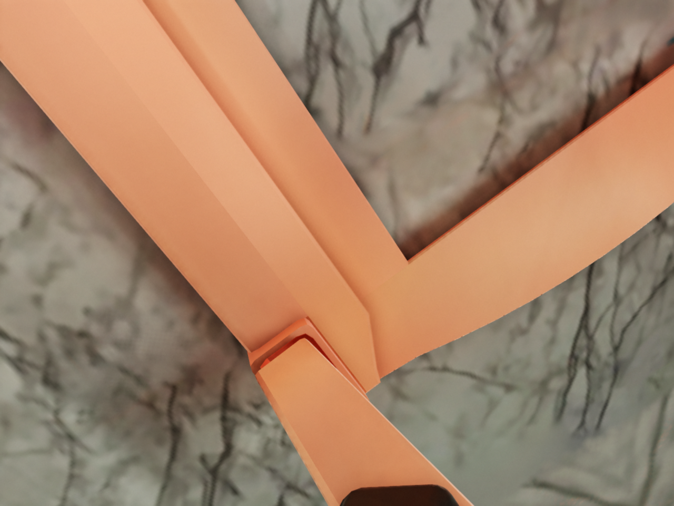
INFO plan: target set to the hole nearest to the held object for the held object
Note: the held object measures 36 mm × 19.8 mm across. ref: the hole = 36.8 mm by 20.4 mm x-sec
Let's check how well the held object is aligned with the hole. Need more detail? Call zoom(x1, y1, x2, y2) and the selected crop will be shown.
zoom(180, 226, 460, 506)
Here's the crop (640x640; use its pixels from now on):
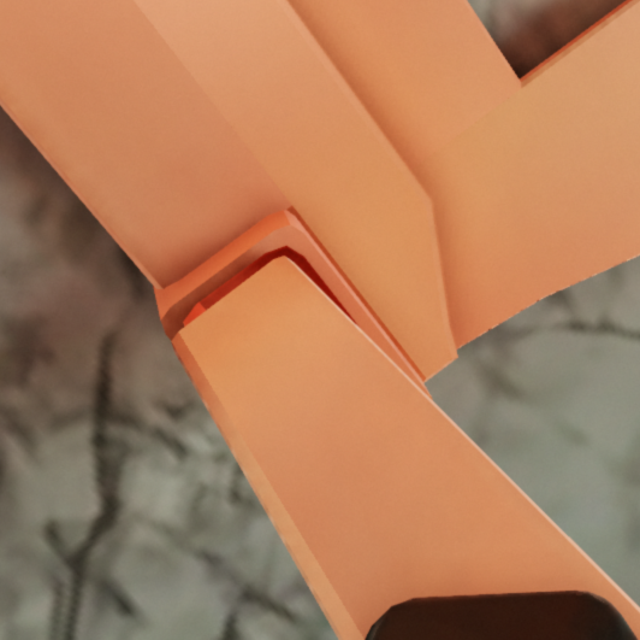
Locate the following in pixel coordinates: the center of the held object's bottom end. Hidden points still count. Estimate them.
[297, 393]
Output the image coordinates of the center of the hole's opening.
[303, 367]
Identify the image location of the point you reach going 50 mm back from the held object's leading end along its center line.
[432, 569]
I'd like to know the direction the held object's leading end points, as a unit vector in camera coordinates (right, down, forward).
[-0.32, -0.14, 0.94]
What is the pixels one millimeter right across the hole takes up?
6.9
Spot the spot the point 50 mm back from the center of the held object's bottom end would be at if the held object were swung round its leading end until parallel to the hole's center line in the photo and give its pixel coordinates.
[390, 632]
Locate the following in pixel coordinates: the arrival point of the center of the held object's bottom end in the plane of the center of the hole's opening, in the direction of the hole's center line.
[285, 362]
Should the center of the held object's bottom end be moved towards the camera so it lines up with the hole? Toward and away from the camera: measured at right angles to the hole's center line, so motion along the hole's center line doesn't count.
no
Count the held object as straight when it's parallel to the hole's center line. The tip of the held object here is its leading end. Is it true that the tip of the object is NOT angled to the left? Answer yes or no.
no
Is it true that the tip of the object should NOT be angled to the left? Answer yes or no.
yes
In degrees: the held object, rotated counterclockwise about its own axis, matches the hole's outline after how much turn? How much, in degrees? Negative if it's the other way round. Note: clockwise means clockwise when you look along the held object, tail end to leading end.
+2.9
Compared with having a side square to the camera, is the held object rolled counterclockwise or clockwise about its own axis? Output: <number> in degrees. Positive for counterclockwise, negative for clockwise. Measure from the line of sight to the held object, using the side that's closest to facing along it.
-1.0
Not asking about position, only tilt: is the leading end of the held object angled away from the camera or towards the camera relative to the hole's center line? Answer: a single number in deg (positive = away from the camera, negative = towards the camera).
+5.2
